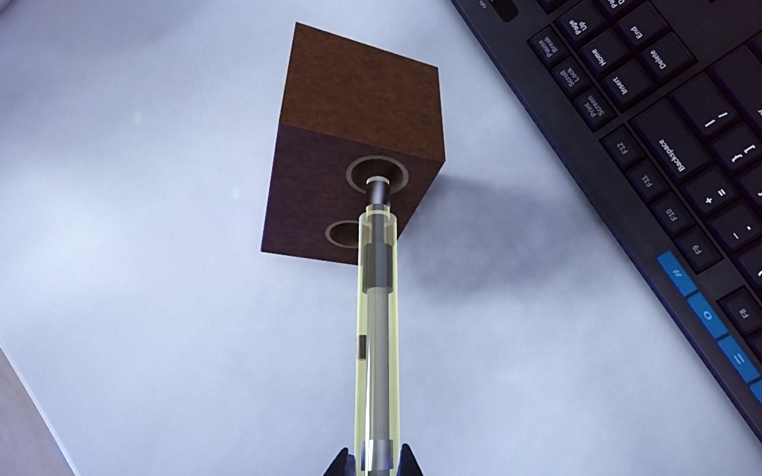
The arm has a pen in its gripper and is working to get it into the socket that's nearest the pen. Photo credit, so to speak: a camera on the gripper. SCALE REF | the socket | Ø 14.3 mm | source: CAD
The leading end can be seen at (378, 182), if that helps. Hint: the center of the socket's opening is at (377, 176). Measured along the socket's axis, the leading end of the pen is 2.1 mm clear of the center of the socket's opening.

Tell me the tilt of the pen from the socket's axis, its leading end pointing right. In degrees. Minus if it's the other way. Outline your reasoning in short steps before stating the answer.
Leading end at (378, 182)
50 mm back along its center line: (377, 369)
If it were straight, that would be at (375, 364)
The difference has a component of 2.7 px right
At about 4.56 px/mm, that's 2.7 / 4.56 = 0.6 mm
Its rear end leans asin(0.6 / 50) = 1° that way, so its leading end points left
Answer: -1
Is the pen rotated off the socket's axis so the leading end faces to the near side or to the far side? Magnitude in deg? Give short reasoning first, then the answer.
If it were straight, the pen would be seen about 51° from end-on
It's seen about 57° from end-on
Its rear end leans 57 - 51 = 6° to the far side, so its leading end points to the near side
Answer: near side, 6°
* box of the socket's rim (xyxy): [350, 158, 403, 193]
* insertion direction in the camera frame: [-0.06, -0.86, 0.50]
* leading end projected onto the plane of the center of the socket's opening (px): (378, 176)
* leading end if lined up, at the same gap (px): (377, 182)
